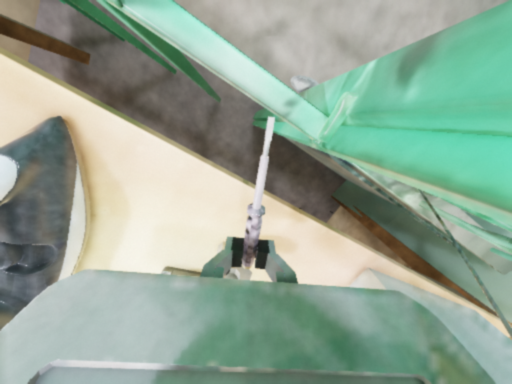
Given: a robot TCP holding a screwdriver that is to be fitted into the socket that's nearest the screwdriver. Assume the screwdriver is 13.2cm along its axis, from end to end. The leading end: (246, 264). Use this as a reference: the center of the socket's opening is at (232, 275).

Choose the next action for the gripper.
Swing the screwdriver's tail end 7° right and 3° toward the camera, pivoting on its leading end. Move the screwdriver 9 mm left and 3 mm toward the camera. Then push it straight in.
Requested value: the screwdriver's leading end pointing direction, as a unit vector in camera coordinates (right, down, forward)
[-0.12, 0.78, 0.61]
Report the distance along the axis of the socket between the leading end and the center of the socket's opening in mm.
Can't tell exactly from this far: roughly 25 to 46 mm. A closer look would settle it.
